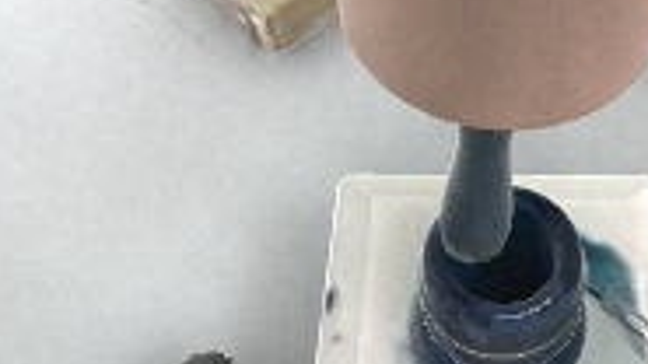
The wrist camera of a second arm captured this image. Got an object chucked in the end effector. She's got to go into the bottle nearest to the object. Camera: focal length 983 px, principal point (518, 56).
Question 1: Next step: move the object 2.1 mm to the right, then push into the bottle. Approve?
Not yet. Swing the object's upper end 4.0° to the left, pivoting on its bottom. Then make that move, and slide it straight in.
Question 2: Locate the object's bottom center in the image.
(472, 241)
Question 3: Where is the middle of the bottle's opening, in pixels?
(502, 249)
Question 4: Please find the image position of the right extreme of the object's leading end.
(505, 241)
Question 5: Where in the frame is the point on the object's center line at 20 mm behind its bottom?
(493, 63)
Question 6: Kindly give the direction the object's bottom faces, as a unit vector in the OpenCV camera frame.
[-0.09, 0.62, 0.78]
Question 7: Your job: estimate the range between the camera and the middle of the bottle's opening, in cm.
7.0 cm
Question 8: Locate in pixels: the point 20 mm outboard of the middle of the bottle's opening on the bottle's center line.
(505, 81)
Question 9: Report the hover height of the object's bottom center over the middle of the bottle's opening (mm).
2.0 mm
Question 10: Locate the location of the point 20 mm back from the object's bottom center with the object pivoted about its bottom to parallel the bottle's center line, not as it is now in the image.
(467, 65)
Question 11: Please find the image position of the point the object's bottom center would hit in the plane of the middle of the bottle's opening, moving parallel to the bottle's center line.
(473, 254)
